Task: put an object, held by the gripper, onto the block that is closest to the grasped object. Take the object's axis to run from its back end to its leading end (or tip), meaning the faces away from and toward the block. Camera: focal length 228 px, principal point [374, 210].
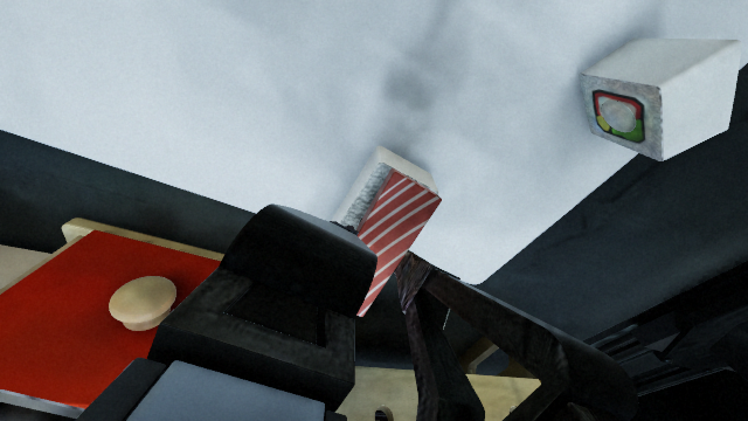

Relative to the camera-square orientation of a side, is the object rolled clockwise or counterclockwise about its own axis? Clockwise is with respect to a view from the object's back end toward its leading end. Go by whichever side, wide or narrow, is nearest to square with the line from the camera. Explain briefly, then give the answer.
Across its leading end, its midline runs from [353, 232] to [396, 252]
Square to the camera, that would run from [351, 245] to [399, 240]
So it's rolled about 34° clockwise
So: clockwise
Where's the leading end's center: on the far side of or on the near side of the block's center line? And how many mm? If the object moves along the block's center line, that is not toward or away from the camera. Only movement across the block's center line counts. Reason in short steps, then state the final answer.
Leading end at [375, 242], block at [374, 227]
Gap along the axis ≈ 12.5 mm
Pushed straight on, it lands at [374, 227]
Its miss has a component of 0.0 px to the near side
Scale that way ≈ 1.36 px/mm
Offset = 0.0 / 1.36 = 0.0 mm
So: 0.0 mm
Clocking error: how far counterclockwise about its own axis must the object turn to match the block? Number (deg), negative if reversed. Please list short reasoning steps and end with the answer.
Across its leading end, its midline runs from [353, 232] to [396, 252]
Matched to the block, that would run from [353, 232] to [396, 252]
So it's rolled about 0°
So: 0
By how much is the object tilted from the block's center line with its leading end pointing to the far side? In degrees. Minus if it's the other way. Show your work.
If it were straight, the object would be seen about 44° from end-on
It's seen about 28° from end-on
Its back end leans 44 - 28 = 16° to the near side, so its leading end points to the far side
So: 16
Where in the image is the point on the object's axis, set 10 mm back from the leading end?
[376, 252]
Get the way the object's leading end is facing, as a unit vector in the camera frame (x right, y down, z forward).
[-0.04, -0.34, 0.94]
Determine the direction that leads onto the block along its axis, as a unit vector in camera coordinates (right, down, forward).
[-0.04, -0.59, 0.81]
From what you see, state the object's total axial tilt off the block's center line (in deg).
16°
